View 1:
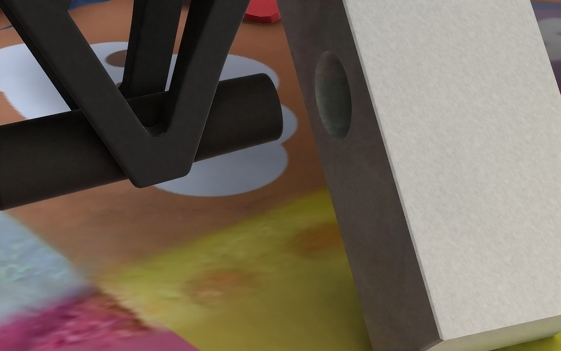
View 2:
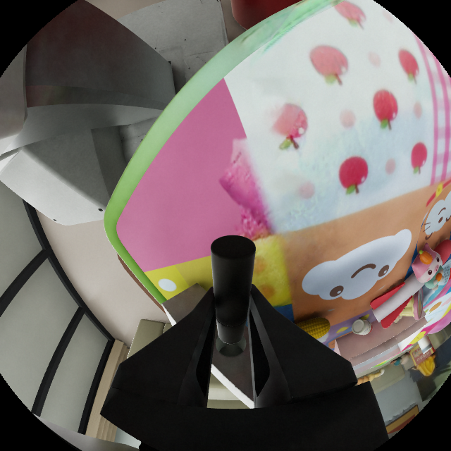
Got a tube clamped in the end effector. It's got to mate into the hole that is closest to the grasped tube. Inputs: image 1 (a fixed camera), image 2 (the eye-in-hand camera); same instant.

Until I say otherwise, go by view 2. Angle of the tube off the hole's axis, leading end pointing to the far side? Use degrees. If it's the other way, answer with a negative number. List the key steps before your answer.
If it were straight, the tube would be seen about 26° from end-on
It's seen about 31° from end-on
Its tail end leans 31 - 26 = 5° to the far side, so its leading end points to the near side
So: -5
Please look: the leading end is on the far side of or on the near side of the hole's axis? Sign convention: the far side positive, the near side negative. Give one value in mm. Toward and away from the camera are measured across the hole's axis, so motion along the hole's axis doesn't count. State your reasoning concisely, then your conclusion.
View 2: leading end at (230, 333), hole at (230, 343)
View 1: leading end at (271, 106), hole at (332, 96)
Let g be the gap along the axis, d the offset away from view 2's camera, and s the offset to the right in view 2
s ≈ 0.2 mm
In view 2 it looks 7.0 mm out along the axis: 0.39 g + 0.92 d = 7.0
In view 1 it looks 16.0 mm out along the axis: 0.92 g + 0.15 d + 0.36 s = 16.0
Solving: g = 17.3 mm, d = 0.3 mm
So: +0.3
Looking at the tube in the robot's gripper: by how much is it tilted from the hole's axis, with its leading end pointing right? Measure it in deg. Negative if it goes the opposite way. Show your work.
Leading end at (230, 333)
50 mm back along its center line: (232, 284)
If it were straight, that would be at (229, 291)
The difference has a component of 2.9 px right
At about 1.94 px/mm, that's 2.9 / 1.94 = 1.5 mm
Its tail end leans asin(1.5 / 50) = 2° that way, so its leading end points left
So: -2
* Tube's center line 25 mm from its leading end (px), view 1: (180, 127)
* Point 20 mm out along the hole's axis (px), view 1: (262, 106)
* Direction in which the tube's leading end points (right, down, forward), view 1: [0.93, -0.23, 0.28]
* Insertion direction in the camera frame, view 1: [0.93, -0.16, 0.35]
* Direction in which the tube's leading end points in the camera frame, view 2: [0.00, 0.90, 0.43]
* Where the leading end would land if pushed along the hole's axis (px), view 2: (231, 342)
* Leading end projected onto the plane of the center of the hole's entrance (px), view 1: (332, 96)
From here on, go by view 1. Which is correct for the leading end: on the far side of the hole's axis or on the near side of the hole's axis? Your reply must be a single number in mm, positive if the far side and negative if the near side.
+0.3
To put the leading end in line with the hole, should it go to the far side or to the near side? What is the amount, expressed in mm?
0.3 mm to the near side
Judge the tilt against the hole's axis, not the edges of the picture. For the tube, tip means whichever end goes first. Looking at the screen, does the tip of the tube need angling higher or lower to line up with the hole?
Lower
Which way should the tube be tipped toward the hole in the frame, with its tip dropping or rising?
dropping
